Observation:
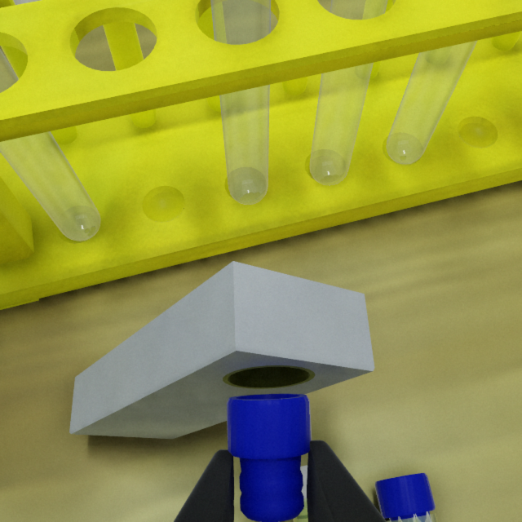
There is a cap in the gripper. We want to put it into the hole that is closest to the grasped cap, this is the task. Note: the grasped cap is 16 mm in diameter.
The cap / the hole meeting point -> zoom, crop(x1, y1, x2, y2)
crop(130, 290, 350, 510)
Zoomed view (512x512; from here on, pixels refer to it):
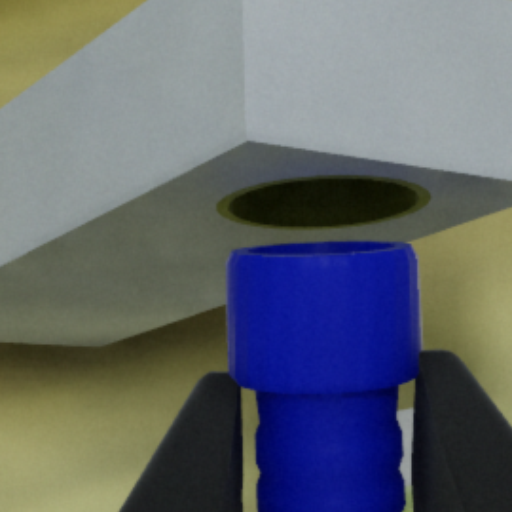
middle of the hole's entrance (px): (323, 204)
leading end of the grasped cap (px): (321, 248)
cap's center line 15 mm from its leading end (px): (328, 438)
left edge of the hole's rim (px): (227, 209)
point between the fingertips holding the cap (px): (327, 420)
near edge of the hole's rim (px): (322, 178)
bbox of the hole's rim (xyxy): [228, 178, 419, 227]
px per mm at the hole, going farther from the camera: 2.8
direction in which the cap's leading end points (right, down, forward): [-0.04, -0.99, 0.17]
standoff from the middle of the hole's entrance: 5 mm
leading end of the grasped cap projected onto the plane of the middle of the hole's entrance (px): (318, 187)
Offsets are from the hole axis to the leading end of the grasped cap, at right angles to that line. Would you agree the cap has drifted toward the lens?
Yes
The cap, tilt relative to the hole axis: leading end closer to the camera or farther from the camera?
closer
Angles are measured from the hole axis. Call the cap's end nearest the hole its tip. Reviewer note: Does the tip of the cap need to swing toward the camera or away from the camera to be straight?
The tip needs to swing 16° away from the camera.
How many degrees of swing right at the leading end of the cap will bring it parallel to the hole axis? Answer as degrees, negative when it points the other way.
-1
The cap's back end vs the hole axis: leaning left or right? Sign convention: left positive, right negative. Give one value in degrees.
+1
